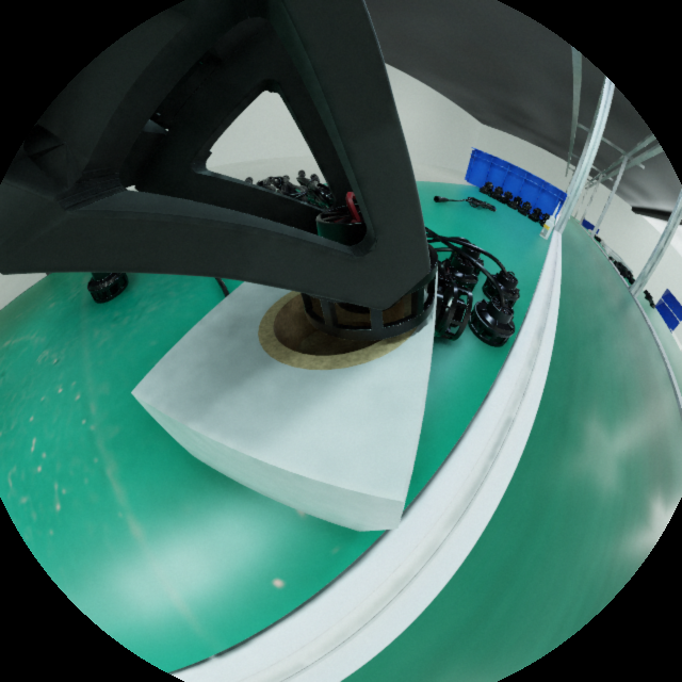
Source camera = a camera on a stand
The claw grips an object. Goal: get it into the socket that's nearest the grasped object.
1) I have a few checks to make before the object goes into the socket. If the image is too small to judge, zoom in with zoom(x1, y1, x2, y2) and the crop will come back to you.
zoom(210, 120, 500, 410)
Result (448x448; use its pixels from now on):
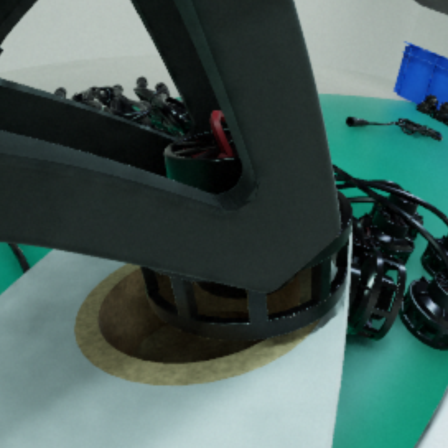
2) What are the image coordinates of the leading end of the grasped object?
[245, 273]
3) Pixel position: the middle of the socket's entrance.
[196, 293]
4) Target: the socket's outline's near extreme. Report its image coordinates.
[200, 361]
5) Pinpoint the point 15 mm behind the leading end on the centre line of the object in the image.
[237, 201]
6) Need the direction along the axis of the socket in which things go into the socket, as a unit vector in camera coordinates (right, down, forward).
[0.15, 0.77, 0.62]
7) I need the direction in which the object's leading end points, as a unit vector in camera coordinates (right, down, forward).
[0.15, 0.74, 0.66]
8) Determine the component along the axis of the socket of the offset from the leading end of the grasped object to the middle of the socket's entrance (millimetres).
3.2
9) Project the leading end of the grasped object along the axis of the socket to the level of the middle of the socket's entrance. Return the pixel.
[247, 287]
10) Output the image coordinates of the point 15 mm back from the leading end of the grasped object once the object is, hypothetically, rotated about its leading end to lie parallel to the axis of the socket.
[237, 199]
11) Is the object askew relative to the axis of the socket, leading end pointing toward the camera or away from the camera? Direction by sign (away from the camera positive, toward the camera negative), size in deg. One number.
3
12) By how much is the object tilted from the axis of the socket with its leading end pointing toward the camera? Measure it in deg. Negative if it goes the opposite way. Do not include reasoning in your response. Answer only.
-3
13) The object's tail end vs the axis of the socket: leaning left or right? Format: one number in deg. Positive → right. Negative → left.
0
